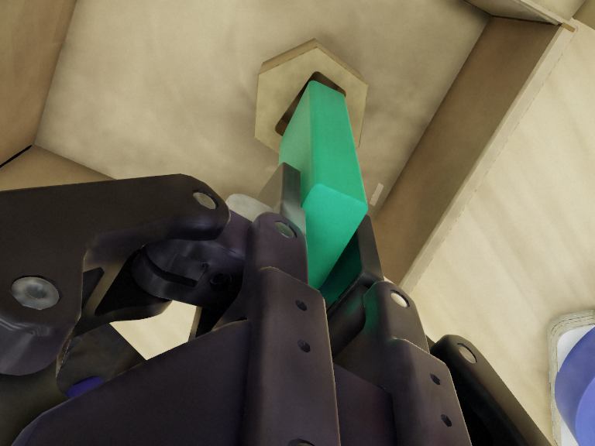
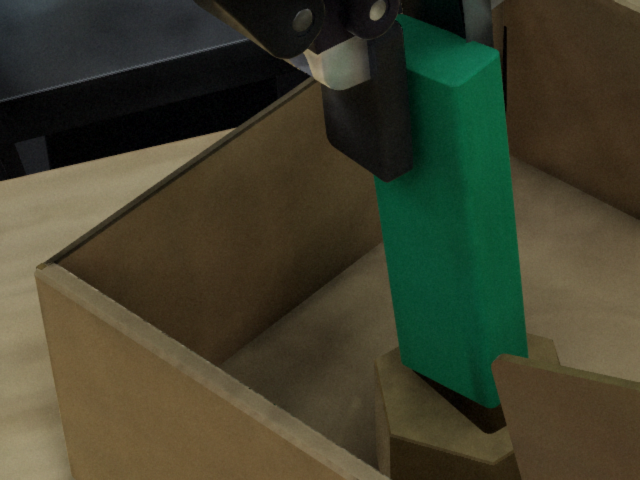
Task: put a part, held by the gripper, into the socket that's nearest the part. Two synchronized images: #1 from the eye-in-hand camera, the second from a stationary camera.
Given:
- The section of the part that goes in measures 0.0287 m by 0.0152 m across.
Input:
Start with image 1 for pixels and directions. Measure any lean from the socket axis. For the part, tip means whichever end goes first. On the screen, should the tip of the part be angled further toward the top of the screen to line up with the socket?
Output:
No
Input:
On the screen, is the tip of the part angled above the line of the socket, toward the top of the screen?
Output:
Yes
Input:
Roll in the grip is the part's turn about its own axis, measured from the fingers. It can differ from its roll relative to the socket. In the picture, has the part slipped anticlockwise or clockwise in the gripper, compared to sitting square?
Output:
anticlockwise
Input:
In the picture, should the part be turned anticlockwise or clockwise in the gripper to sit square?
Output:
clockwise
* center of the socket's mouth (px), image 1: [310, 111]
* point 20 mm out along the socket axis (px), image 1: [311, 123]
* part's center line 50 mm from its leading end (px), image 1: [314, 173]
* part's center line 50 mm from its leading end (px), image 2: [444, 200]
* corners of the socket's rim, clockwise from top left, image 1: [315, 69], [348, 93], [304, 151], [272, 129]
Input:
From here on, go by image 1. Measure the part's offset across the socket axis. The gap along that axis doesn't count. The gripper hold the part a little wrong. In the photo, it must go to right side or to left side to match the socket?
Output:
Left side
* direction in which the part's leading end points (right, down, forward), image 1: [0.01, -0.50, 0.87]
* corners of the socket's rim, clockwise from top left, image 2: [407, 366], [458, 336], [540, 405], [488, 436]
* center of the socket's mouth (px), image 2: [473, 385]
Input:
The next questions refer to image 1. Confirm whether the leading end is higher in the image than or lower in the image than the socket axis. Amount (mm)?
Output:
lower, 1.8 mm
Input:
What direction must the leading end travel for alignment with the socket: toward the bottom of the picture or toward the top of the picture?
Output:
up
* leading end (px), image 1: [312, 119]
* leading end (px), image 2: [465, 368]
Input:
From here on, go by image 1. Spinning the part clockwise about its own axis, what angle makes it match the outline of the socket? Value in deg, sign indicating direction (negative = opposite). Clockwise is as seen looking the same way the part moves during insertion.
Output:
10.3
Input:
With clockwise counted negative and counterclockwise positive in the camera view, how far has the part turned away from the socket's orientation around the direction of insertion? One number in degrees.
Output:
+10.3°
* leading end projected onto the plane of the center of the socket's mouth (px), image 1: [311, 116]
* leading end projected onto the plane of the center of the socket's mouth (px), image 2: [464, 386]
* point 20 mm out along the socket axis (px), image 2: [474, 323]
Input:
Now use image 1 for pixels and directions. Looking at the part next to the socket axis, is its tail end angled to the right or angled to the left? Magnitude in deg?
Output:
left, 0.5°
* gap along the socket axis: 5.8 mm
